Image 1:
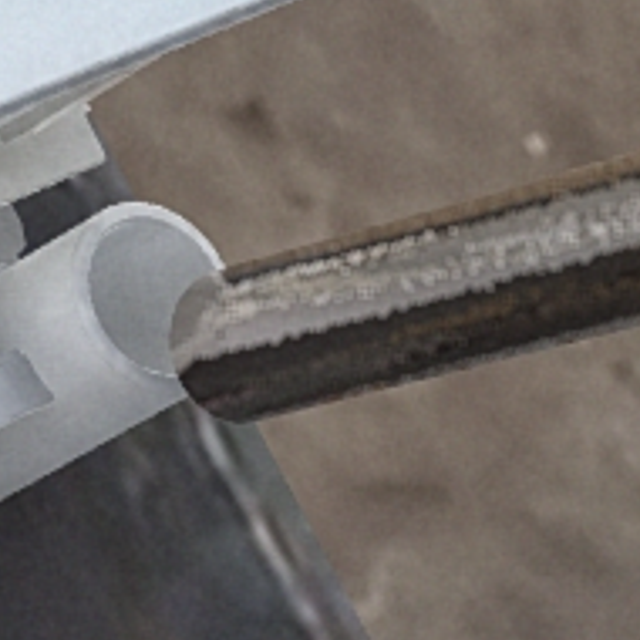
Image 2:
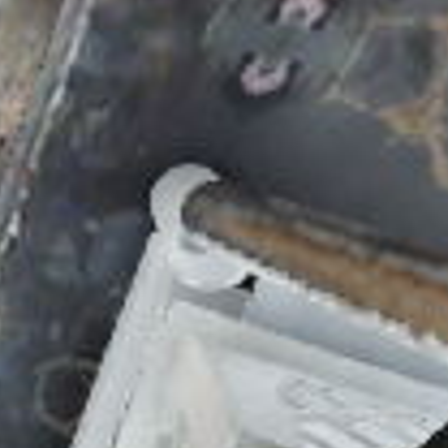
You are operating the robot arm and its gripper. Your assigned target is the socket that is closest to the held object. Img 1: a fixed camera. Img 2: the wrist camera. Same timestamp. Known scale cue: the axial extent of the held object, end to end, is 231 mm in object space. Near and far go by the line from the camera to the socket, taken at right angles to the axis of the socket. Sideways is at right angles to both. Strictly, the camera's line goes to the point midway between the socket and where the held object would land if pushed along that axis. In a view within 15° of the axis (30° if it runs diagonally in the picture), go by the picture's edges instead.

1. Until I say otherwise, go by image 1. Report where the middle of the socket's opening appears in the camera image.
(157, 295)

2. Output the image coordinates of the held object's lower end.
(235, 346)

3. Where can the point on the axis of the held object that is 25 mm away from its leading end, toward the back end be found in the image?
(376, 308)

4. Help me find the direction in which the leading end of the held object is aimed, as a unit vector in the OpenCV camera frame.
[-0.48, 0.14, 0.86]

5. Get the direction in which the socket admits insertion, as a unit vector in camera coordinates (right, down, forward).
[-0.52, 0.32, 0.79]

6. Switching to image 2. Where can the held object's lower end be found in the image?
(213, 215)

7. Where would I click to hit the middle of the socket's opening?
(212, 248)

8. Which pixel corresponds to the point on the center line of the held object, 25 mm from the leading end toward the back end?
(248, 228)

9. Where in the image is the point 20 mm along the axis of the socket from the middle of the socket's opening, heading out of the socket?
(223, 270)

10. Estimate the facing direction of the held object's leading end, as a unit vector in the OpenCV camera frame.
[-0.44, -0.01, 0.90]

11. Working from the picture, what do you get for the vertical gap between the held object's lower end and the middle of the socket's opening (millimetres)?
3 mm

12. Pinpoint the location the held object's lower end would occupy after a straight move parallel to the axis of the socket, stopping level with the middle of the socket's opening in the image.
(211, 211)

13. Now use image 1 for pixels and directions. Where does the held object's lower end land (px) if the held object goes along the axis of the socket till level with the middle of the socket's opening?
(216, 356)

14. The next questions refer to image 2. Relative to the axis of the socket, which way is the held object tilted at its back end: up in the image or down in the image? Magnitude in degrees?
up, 5°

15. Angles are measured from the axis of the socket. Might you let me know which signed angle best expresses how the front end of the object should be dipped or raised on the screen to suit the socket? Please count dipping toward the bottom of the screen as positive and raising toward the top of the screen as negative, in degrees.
-5°

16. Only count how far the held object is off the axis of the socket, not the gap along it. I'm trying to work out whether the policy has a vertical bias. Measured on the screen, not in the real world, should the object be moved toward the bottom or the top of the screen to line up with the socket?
Bottom

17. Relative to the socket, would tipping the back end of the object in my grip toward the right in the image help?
No

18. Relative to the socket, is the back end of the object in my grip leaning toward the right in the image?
Yes
